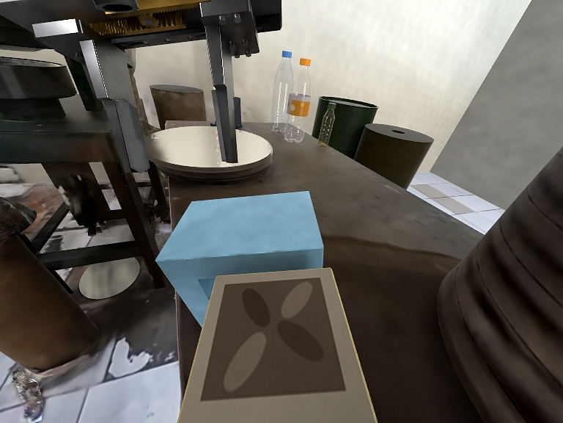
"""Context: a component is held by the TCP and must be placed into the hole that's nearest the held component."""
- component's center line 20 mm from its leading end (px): (275, 323)
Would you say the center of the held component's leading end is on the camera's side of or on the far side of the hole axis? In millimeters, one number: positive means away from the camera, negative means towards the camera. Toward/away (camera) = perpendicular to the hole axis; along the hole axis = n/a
-24.0
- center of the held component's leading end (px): (275, 283)
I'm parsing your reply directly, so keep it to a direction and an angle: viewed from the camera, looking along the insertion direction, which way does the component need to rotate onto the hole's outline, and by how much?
counterclockwise 2°
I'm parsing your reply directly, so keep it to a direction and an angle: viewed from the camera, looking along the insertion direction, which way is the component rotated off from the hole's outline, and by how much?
clockwise 2°
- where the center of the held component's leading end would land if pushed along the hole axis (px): (275, 263)
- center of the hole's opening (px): (249, 287)
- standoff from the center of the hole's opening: 13.0 mm
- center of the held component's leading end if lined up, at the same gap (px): (247, 306)
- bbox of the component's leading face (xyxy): [215, 266, 331, 298]
